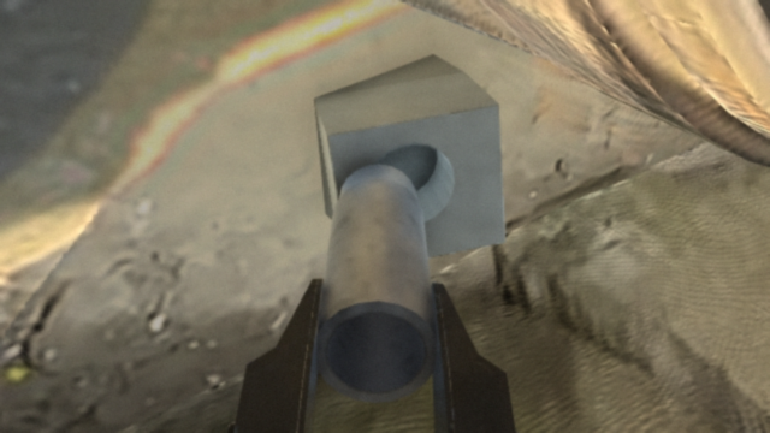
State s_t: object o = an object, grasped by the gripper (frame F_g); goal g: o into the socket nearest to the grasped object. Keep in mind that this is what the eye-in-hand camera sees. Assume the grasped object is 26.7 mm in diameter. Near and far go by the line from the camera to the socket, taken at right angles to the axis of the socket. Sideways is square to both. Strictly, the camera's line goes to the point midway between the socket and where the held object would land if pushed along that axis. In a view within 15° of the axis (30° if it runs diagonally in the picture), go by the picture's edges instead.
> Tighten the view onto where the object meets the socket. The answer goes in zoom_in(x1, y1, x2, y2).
zoom_in(220, 63, 590, 433)
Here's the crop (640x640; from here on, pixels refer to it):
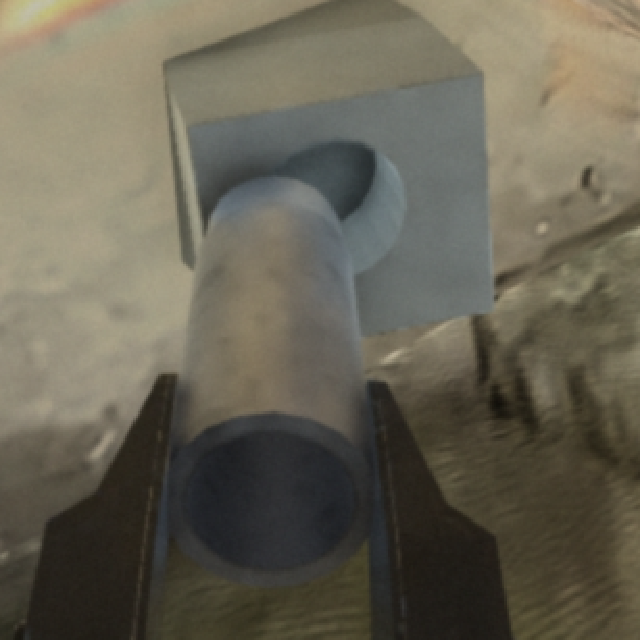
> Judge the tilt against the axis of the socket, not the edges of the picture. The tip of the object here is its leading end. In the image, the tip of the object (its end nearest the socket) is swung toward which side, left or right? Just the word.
right
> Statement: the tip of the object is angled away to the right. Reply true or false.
true
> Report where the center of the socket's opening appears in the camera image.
(330, 212)
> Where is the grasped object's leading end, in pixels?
(274, 237)
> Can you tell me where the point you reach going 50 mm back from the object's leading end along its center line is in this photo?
(272, 384)
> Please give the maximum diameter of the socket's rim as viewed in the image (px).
156 px
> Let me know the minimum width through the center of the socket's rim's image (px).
138 px
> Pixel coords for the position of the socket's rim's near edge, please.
(299, 147)
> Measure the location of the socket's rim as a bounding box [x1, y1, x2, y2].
[253, 139, 405, 281]
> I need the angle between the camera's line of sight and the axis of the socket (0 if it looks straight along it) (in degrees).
27 deg
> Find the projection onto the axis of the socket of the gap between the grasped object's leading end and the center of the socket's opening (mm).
3.7 mm
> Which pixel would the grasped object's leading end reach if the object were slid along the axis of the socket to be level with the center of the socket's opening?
(270, 228)
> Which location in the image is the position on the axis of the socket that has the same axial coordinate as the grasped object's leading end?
(335, 220)
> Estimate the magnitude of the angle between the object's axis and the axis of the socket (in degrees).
11 deg
